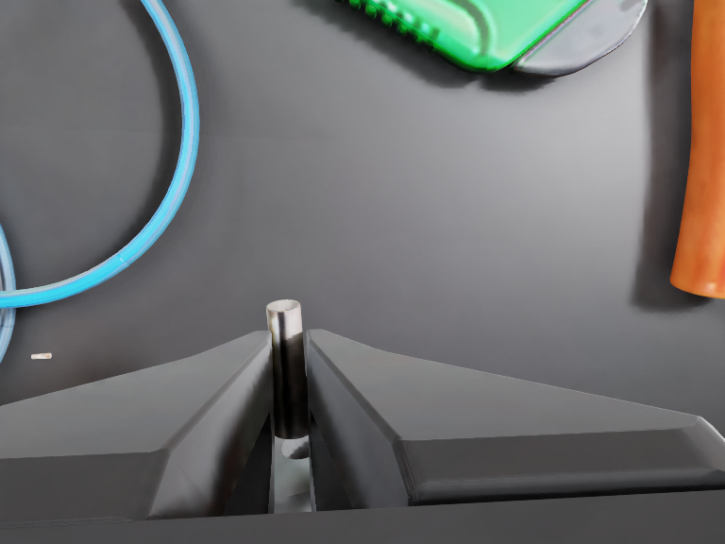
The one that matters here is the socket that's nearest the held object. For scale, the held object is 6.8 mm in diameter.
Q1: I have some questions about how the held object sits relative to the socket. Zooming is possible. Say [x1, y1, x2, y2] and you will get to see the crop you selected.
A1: [140, 240, 430, 530]
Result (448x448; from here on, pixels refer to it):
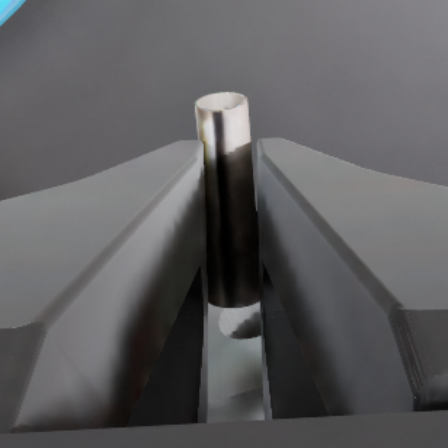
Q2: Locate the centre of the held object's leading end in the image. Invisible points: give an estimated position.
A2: (236, 290)
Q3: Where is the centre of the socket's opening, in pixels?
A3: (257, 311)
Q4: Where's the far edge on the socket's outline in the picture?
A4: (248, 290)
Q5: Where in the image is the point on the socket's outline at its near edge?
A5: (266, 333)
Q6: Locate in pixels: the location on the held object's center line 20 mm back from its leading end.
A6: (221, 107)
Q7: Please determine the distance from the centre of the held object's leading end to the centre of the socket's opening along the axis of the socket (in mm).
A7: 8 mm
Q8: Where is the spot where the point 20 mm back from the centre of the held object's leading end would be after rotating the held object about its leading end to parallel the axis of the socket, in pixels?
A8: (167, 125)
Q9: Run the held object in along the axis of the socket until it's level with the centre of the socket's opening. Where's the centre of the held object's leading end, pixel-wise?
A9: (261, 347)
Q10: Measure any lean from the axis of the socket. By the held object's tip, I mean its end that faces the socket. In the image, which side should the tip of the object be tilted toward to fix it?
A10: Right
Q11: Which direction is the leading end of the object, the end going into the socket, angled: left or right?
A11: left
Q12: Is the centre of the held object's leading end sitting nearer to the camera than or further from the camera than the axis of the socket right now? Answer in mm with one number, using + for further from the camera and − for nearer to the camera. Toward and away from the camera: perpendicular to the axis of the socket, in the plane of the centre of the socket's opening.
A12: -6
